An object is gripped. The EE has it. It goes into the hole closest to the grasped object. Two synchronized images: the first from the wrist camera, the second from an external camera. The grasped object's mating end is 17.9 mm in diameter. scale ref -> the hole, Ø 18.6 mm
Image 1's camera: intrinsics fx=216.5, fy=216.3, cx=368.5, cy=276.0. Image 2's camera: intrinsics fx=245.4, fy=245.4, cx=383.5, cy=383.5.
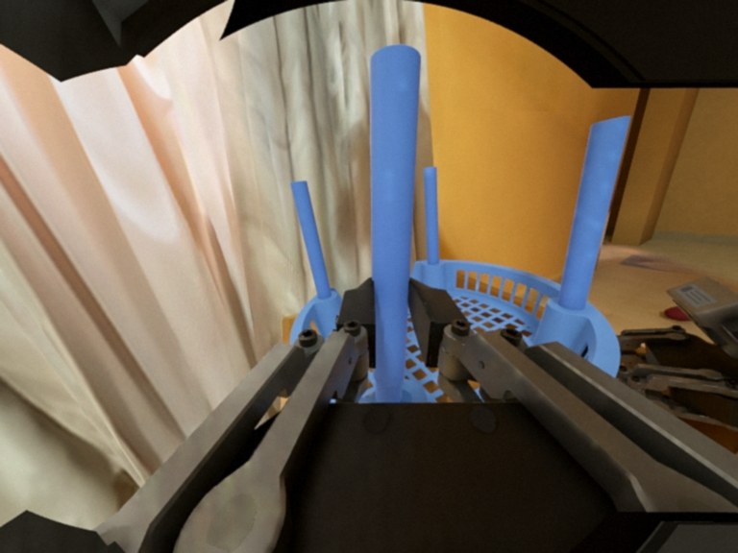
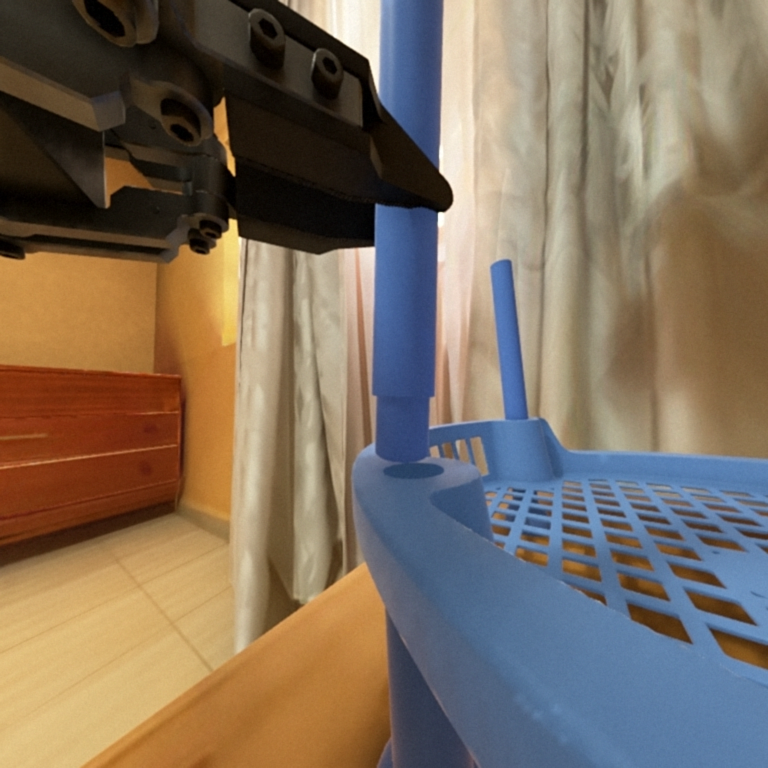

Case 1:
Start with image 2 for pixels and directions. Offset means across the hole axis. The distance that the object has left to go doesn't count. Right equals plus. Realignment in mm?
3.5 mm

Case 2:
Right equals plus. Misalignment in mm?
-3.5 mm

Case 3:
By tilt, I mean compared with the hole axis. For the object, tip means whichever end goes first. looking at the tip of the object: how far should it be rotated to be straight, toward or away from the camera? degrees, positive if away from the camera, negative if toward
-5°

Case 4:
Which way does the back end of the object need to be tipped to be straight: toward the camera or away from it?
The back end needs to be tipped away from the camera.

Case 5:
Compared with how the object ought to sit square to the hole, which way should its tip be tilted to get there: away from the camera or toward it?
Toward it

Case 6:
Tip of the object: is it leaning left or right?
Left.

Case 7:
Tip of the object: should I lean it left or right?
Right.

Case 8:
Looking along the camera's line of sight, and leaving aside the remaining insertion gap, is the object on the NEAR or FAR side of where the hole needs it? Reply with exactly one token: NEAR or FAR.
FAR

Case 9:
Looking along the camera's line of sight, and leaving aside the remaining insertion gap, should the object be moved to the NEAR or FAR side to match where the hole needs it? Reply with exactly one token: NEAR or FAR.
NEAR
